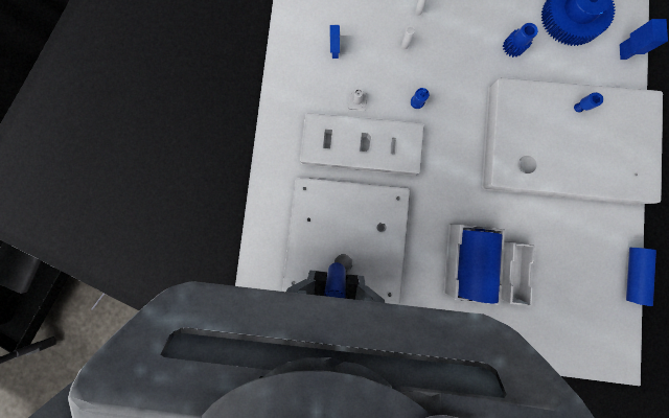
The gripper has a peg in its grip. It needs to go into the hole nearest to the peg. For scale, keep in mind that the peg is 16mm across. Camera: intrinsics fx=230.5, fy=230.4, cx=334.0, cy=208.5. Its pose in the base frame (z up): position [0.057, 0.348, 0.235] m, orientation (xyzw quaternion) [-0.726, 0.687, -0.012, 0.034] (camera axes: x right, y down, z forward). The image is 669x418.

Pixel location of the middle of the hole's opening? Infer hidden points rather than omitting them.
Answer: (343, 263)

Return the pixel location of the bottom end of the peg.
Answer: (336, 270)

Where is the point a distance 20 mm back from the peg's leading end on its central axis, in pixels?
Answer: (335, 280)

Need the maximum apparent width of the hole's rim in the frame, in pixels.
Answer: 19

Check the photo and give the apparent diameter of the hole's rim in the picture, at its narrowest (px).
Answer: 18

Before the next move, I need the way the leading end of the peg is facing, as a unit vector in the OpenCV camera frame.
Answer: [0.04, -0.18, 0.98]

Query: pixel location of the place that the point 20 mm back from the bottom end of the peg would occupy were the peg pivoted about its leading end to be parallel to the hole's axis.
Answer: (336, 275)

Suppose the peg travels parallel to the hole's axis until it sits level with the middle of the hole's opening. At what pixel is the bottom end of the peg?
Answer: (336, 269)

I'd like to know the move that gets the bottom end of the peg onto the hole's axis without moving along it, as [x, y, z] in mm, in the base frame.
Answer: [6.4, -5.9, 0.0]

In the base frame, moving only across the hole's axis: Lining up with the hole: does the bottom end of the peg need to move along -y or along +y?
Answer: -y

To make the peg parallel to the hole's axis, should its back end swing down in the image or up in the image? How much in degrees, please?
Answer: 14.1 degrees up

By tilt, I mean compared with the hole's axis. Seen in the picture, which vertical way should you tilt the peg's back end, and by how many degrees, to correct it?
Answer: Up, 14.1°

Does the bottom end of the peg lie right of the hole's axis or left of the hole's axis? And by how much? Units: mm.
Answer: 6.3 mm left

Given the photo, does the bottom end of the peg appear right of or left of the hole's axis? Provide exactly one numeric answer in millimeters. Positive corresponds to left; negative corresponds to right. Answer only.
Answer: 6.3

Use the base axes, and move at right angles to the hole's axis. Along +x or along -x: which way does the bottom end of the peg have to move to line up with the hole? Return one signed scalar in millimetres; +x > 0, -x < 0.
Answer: 6.4

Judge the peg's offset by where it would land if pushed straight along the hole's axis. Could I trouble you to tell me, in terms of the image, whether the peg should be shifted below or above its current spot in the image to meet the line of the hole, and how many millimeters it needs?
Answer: Above, 6.0 mm

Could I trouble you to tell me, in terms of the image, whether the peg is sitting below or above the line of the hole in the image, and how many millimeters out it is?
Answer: Below, 6.0 mm

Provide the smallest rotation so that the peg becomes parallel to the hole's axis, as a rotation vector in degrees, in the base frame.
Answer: [0, 14, 0]

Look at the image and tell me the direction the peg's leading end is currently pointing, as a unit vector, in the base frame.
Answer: [0.24, 0.00, -0.97]

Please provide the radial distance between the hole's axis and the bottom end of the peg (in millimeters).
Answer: 8.7
